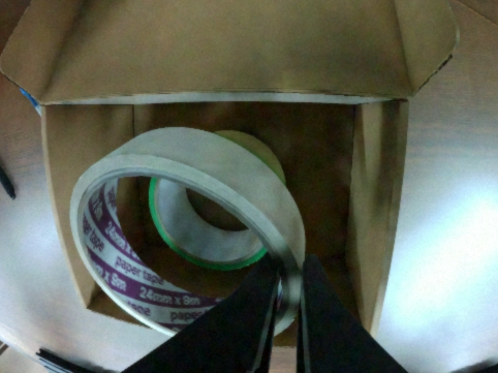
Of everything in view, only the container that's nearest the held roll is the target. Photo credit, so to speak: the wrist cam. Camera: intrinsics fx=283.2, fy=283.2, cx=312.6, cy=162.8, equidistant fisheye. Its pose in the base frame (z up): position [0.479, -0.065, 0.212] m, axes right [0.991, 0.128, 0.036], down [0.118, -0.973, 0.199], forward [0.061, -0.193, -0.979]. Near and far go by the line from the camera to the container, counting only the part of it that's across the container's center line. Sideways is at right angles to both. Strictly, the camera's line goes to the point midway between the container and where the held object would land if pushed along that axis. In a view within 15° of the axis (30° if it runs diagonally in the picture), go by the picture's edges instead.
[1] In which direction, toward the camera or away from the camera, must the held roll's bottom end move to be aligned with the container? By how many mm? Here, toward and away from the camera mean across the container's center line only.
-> Away, 13.2 mm
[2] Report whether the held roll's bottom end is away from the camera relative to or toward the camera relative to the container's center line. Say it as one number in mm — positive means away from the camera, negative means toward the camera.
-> -13.2
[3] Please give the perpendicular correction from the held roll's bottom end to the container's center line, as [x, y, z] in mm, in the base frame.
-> [-8.3, -10.3, 0.0]
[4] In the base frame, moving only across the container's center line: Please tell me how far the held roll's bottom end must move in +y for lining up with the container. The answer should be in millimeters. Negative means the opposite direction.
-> -10.3
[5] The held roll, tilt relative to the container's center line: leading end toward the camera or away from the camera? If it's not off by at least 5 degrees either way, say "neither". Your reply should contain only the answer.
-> Toward
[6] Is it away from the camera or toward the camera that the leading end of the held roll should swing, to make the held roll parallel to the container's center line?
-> Away
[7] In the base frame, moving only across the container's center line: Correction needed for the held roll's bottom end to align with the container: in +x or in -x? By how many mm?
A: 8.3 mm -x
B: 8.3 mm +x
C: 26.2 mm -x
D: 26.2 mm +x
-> A
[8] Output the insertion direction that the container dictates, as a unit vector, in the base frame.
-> [0.00, 0.00, -1.00]
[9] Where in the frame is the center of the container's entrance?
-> (188,239)
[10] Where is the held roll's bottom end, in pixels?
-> (194,235)
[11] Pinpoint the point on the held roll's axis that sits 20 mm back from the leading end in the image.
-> (176,269)
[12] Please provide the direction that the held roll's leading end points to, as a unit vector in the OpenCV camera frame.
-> [0.00, -0.39, 0.92]
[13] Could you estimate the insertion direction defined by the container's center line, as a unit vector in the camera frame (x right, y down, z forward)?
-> [-0.04, -0.20, 0.98]
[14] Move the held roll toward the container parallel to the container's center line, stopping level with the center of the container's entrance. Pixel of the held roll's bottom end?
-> (204,222)
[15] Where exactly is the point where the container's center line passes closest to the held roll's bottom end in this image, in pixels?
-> (177,253)
